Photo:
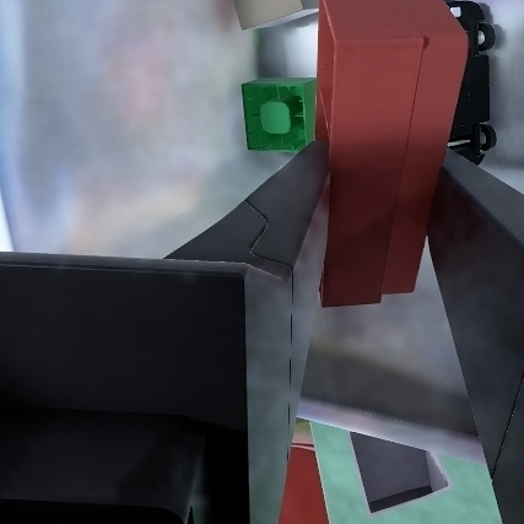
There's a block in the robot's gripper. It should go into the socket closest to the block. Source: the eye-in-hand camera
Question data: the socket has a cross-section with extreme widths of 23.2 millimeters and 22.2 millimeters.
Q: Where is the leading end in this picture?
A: (359, 265)
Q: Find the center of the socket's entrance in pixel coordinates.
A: (396, 458)
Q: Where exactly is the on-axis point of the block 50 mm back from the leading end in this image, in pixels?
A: (380, 92)
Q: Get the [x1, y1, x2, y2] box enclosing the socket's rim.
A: [349, 411, 449, 513]
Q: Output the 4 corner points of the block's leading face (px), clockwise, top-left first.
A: (311, 233), (392, 228), (413, 301), (321, 308)
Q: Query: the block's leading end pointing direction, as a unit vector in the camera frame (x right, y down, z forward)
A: [-0.02, 0.79, 0.61]
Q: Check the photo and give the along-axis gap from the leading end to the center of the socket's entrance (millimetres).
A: 66.5 mm
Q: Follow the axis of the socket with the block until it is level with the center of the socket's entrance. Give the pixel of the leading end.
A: (392, 433)
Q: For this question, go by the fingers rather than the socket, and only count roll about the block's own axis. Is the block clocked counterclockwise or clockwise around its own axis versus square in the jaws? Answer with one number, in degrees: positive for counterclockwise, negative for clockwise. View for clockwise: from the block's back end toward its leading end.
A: 8
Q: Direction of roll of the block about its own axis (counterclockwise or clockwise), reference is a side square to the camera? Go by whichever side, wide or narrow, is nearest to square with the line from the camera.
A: counterclockwise
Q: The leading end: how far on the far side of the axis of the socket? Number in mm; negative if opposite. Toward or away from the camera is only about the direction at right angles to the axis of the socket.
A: 7.4
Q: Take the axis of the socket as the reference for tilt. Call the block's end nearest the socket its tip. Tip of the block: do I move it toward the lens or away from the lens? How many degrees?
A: Toward the lens, 11°
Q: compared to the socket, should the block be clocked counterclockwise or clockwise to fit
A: counterclockwise
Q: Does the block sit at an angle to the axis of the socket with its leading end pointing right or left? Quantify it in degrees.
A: left, 11°
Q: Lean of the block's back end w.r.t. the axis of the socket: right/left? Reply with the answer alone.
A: right
